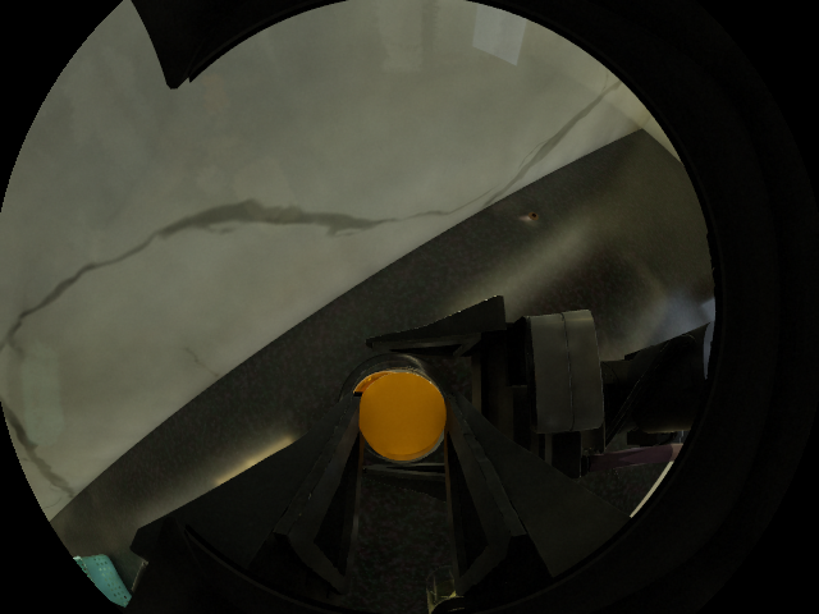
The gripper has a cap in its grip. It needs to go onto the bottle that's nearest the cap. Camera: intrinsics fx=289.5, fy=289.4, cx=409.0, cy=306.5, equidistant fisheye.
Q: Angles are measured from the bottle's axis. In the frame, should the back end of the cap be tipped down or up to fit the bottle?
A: down
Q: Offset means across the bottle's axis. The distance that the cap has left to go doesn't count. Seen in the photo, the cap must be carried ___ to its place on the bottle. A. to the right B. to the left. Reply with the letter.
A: B
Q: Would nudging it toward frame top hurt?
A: No
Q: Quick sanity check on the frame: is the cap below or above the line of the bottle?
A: Below
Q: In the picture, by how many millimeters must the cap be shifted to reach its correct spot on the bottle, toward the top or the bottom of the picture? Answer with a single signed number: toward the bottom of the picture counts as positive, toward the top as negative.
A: -5.1 mm
